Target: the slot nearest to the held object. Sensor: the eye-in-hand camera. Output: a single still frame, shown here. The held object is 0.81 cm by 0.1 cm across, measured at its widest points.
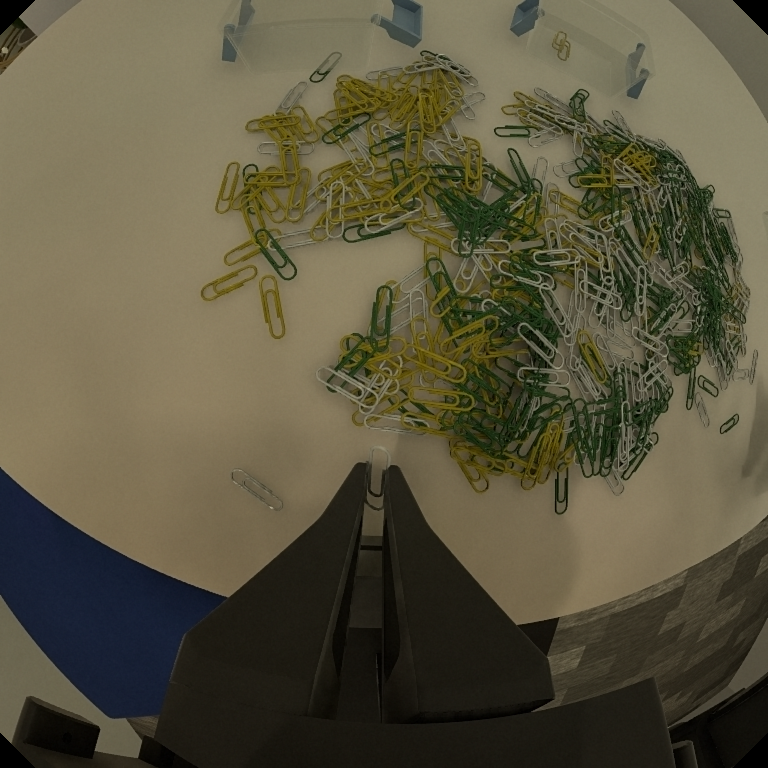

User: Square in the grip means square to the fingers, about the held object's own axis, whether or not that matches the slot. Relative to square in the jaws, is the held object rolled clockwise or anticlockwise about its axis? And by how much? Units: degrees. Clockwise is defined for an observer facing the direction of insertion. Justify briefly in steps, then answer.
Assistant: Across its leading end, its midline runs from (366, 506) to (381, 512)
Square in the fingers, that would run from (365, 508) to (382, 509)
So it's rolled about 22° clockwise
Answer: 22° clockwise
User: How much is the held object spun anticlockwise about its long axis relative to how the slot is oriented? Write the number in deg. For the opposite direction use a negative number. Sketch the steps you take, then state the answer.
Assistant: Across its leading end, its midline runs from (366, 506) to (381, 512)
Matched to the slot, that would run from (365, 508) to (382, 509)
So it's rolled about 25° clockwise
Answer: -25
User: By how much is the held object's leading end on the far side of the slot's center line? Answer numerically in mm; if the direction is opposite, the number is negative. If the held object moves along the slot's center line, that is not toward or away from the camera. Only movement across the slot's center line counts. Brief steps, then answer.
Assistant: Leading end at (373, 509), slot at (369, 547)
Gap along the axis ≈ 15.8 mm
Pushed straight in, it lands at (371, 540)
Its miss has a component of 7.3 px further from the camera
Scale that way ≈ 1.96 px/mm
Offset = 7.3 / 1.96 = 3.7 mm
Answer: 3.7
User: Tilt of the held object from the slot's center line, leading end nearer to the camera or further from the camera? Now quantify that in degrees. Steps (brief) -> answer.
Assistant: Leading end at (373, 509)
20 mm back along its center line: (377, 468)
If it were straight, that would be at (377, 461)
The difference has a component of 6.2 px nearer to the camera
At about 1.82 px/mm, that's 6.2 / 1.82 = 3.4 mm
Its rear end leans asin(3.4 / 20) = 10° that way, so its leading end points further from the camera
Answer: 10° further
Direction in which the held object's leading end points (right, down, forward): [-0.07, 0.85, 0.52]
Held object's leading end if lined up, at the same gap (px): (371, 516)
